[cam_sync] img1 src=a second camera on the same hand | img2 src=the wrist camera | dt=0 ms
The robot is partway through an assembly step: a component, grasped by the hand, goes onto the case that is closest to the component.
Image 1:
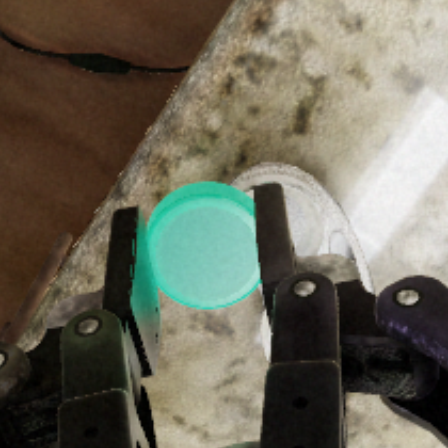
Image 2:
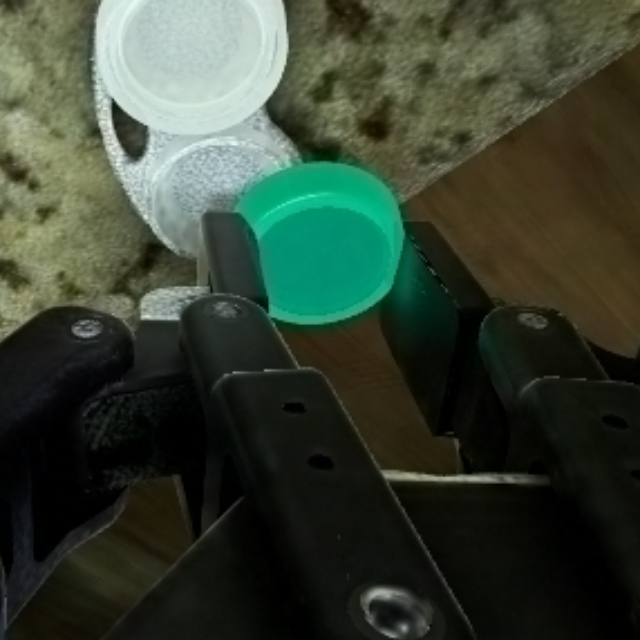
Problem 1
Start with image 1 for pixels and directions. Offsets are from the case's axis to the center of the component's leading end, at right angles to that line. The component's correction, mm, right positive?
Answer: 17 mm
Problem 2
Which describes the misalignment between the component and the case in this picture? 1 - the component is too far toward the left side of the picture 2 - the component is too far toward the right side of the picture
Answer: 1
